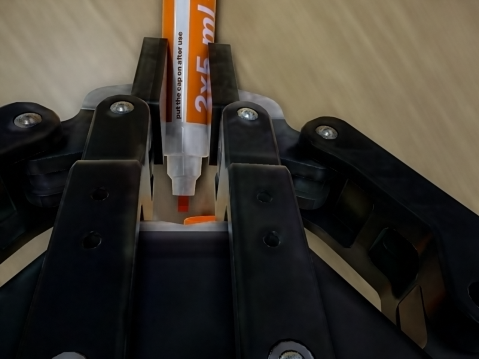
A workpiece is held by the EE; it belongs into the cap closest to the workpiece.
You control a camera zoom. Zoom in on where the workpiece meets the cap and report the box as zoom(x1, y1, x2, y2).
zoom(110, 90, 260, 240)
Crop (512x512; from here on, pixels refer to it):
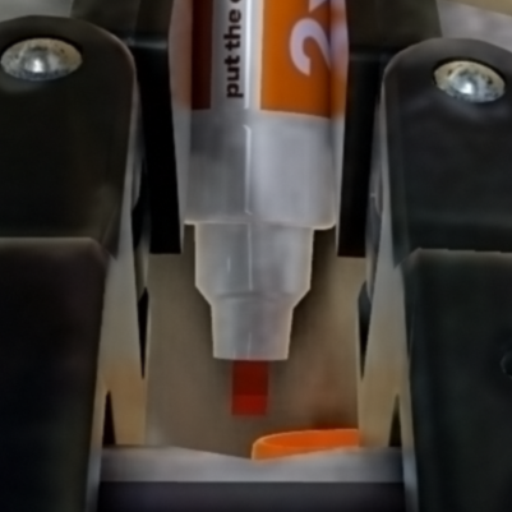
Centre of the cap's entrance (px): (328, 438)
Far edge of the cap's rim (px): (326, 430)
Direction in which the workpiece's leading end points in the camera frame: [-0.04, 1.00, 0.02]
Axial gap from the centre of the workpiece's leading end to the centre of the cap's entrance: 2.3 mm
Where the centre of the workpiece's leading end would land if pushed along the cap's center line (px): (249, 439)
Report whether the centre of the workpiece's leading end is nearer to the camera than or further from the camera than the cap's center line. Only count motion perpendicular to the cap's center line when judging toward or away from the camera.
Further
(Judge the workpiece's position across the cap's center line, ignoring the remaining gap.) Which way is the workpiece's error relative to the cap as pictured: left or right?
Left
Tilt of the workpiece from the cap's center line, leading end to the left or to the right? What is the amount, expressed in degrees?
Left, 3 degrees
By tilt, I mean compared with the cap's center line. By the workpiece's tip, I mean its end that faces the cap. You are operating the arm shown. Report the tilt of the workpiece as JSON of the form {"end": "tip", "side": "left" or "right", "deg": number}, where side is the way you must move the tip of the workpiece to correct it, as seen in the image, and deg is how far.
{"end": "tip", "side": "right", "deg": 3}
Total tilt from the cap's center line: 3 degrees
